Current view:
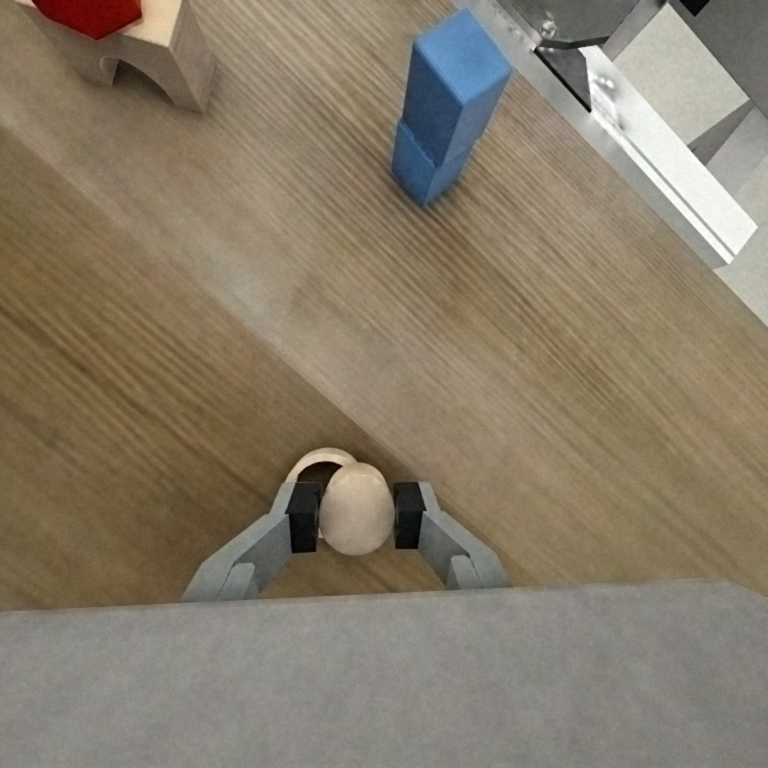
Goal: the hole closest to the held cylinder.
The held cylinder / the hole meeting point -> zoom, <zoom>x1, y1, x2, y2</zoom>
<zoom>250, 400, 480, 630</zoom>
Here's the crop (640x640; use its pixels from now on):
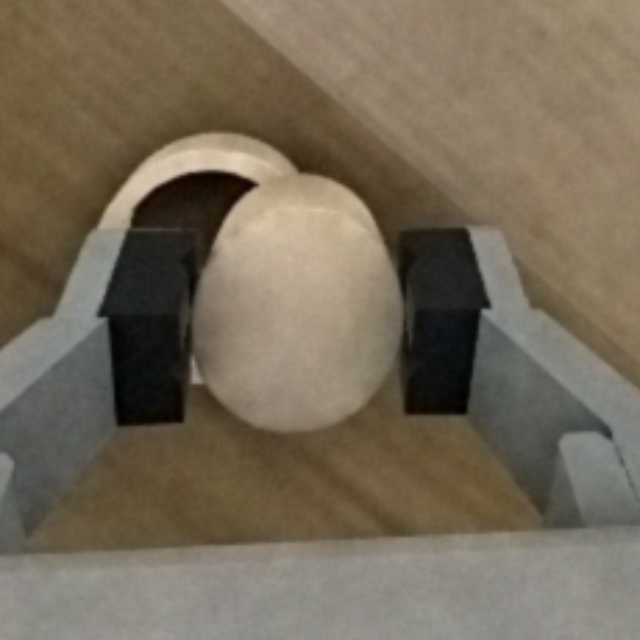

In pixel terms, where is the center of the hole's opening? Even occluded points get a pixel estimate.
(206, 266)

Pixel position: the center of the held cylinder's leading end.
(298, 258)

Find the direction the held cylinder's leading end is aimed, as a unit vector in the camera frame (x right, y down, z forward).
[-0.10, 0.13, 0.99]

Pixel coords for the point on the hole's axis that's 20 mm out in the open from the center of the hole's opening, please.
(189, 320)

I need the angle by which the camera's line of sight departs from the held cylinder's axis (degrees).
15

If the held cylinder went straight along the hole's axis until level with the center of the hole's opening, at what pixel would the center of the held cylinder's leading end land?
(298, 253)

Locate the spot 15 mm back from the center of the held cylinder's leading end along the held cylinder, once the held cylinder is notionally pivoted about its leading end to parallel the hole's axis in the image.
(299, 296)

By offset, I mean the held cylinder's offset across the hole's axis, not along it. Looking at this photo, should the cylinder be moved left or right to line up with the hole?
It should be moved left.

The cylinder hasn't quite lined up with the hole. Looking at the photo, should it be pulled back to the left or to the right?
It should be pulled back to the left.

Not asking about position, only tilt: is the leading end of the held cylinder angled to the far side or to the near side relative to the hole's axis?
Far side

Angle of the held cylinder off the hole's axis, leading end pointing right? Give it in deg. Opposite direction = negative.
1

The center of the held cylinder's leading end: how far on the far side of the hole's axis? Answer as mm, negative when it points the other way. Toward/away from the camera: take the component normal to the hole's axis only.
-3.8
